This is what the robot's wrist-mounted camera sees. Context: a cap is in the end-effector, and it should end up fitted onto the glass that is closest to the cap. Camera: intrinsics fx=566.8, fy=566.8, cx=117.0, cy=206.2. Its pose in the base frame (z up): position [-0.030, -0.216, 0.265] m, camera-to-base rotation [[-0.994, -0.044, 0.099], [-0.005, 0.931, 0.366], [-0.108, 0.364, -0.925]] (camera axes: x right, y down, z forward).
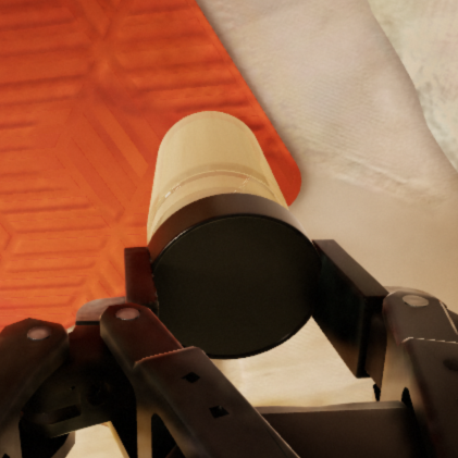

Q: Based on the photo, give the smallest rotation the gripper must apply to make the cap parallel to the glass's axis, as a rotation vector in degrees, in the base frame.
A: [6, 8, 0]
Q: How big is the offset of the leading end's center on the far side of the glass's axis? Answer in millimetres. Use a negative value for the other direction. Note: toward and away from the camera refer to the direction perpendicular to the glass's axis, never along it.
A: +0.4
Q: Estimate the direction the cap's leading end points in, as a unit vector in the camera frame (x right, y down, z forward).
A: [-0.02, -0.46, 0.89]
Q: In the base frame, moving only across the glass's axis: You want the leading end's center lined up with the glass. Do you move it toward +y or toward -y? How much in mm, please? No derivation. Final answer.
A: 0.2 mm -y
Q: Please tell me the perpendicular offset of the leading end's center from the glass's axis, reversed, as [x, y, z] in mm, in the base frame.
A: [0.9, -0.2, 0.0]
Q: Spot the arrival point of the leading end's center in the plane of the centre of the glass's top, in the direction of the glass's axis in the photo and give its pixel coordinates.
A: (224, 256)
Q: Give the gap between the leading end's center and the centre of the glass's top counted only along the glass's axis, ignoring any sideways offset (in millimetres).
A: 7.6
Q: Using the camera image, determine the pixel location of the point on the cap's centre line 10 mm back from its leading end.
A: (232, 288)
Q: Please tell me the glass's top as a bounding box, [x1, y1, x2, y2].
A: [148, 186, 296, 318]
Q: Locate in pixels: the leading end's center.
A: (226, 267)
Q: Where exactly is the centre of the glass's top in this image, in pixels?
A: (221, 255)
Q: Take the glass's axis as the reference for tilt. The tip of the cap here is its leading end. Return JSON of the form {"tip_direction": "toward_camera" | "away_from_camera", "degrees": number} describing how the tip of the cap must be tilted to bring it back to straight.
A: {"tip_direction": "away_from_camera", "degrees": 8}
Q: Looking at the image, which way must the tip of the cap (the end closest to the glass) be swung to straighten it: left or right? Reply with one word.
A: right
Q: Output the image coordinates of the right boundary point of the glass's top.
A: (297, 246)
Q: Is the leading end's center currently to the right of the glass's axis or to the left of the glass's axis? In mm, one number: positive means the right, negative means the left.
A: +0.8
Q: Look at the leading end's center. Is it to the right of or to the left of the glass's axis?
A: right
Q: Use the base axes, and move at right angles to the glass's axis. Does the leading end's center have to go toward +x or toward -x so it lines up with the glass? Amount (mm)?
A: 0.9 mm +x
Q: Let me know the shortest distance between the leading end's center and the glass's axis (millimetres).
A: 0.9
